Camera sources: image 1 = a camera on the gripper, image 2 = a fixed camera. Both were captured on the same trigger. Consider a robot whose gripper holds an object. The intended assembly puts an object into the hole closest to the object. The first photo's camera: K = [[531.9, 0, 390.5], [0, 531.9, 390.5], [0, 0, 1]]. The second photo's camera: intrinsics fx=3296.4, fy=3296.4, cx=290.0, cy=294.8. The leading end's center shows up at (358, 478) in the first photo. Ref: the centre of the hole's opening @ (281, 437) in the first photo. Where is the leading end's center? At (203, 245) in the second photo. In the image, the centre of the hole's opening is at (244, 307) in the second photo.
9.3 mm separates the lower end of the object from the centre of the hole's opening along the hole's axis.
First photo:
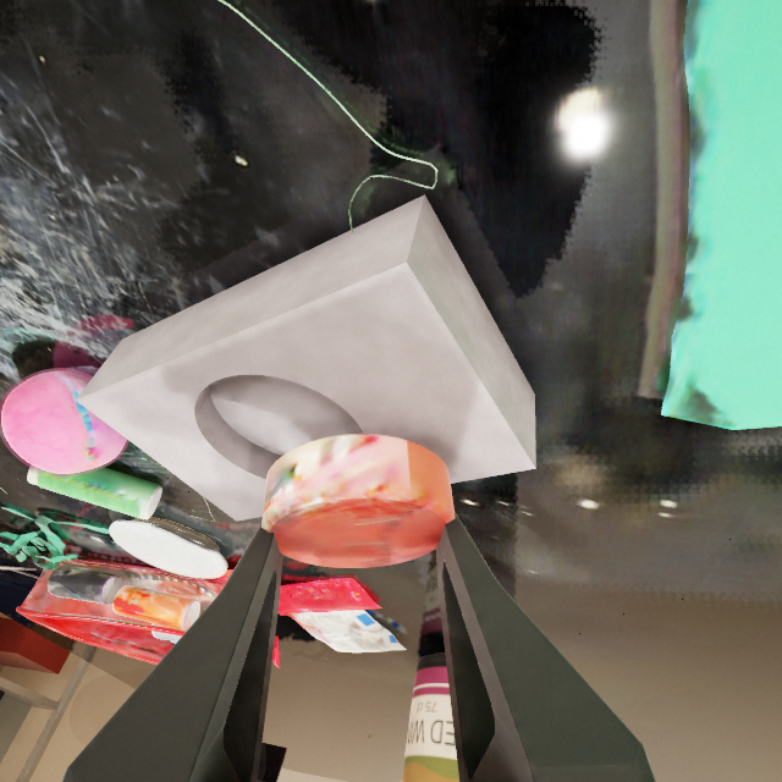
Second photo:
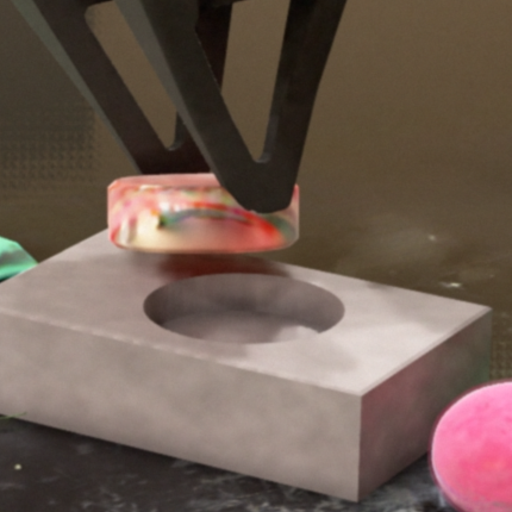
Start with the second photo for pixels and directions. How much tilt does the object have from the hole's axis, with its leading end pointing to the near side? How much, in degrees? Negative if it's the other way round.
14

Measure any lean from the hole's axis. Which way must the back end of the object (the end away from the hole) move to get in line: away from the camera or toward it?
Toward it

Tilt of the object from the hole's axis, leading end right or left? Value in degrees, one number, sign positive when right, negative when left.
1

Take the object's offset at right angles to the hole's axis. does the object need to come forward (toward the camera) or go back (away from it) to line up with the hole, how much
forward, 23.6 mm

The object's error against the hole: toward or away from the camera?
Away
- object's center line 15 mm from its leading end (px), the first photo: (359, 527)
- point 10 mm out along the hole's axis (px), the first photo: (271, 464)
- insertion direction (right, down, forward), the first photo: [0.17, -0.72, 0.67]
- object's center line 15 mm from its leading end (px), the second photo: (203, 190)
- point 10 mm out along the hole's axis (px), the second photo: (244, 272)
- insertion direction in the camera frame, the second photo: [-0.03, 0.94, 0.34]
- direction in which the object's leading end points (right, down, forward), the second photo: [0.00, 0.99, 0.11]
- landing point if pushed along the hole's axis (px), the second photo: (202, 277)
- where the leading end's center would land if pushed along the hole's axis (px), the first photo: (365, 452)
